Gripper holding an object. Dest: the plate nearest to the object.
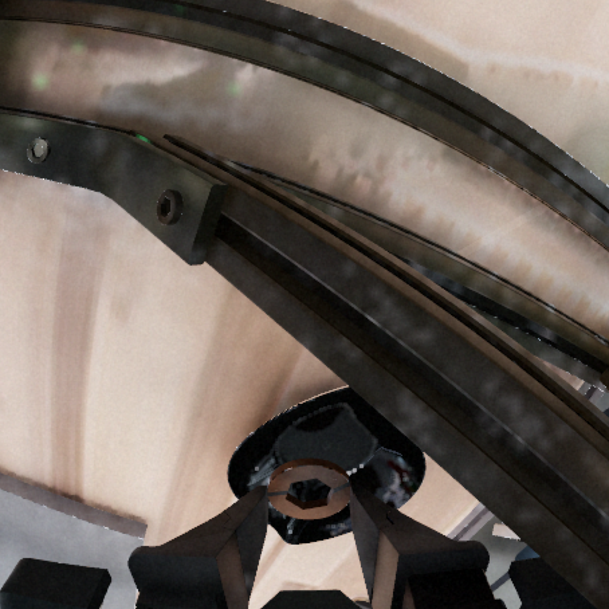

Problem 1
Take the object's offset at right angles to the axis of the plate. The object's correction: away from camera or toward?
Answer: Away from the camera.
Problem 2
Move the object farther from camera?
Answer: Yes
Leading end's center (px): x=309, y=486
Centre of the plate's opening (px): x=327, y=479
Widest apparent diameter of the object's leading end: 84 px
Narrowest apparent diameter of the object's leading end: 55 px
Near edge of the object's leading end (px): x=307, y=457
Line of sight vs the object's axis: 49 deg
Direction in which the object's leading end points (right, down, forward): [-0.03, -0.59, 0.81]
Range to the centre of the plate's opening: 20.1 cm
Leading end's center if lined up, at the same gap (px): x=327, y=491
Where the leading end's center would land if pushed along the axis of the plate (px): x=309, y=474
